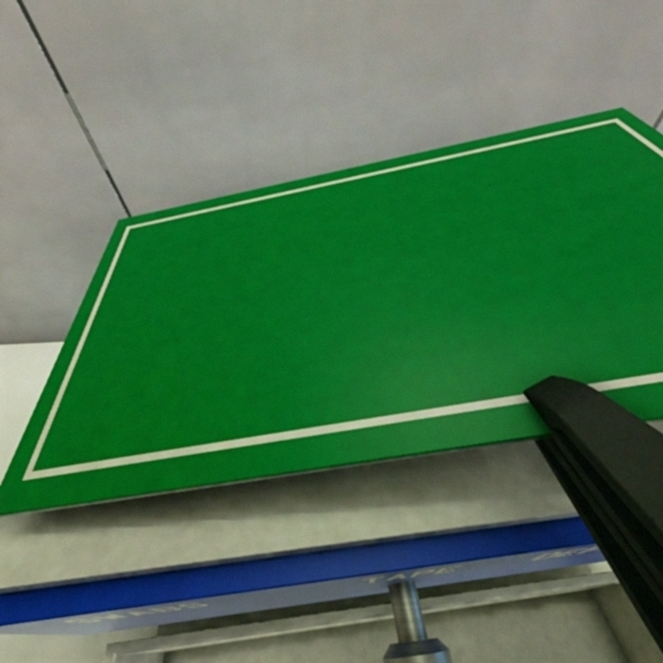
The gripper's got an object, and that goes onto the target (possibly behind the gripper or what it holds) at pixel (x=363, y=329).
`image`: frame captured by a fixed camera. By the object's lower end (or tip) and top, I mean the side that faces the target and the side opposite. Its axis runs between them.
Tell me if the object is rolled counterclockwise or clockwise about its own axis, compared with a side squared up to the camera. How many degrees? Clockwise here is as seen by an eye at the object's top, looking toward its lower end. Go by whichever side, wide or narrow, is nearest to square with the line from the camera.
Counterclockwise, 9°

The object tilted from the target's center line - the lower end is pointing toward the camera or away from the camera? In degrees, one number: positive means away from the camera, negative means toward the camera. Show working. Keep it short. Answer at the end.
If it were straight, the object would be seen about 56° from end-on
It's seen about 43° from end-on
Its top leans 56 - 43 = 13° toward the camera, so its lower end points away from the camera
Final answer: 13

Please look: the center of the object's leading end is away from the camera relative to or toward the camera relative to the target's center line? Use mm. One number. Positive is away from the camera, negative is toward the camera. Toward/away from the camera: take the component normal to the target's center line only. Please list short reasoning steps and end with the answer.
Lower end at (380, 270), target at (363, 329)
Gap along the axis ≈ 40.0 mm
Pushed straight on, it lands at (373, 345)
Its miss has a component of 15.3 px toward the camera
Scale that way ≈ 1.57 px/mm
Offset = 15.3 / 1.57 = 9.7 mm
Final answer: -9.7

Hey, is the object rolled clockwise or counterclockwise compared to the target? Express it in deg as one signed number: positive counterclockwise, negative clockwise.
-1

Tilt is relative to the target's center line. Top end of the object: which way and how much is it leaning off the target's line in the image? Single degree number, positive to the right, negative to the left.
-6°

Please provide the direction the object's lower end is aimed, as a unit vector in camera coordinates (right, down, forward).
[0.17, 0.54, 0.83]

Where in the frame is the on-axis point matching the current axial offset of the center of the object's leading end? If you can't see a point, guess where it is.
(367, 255)
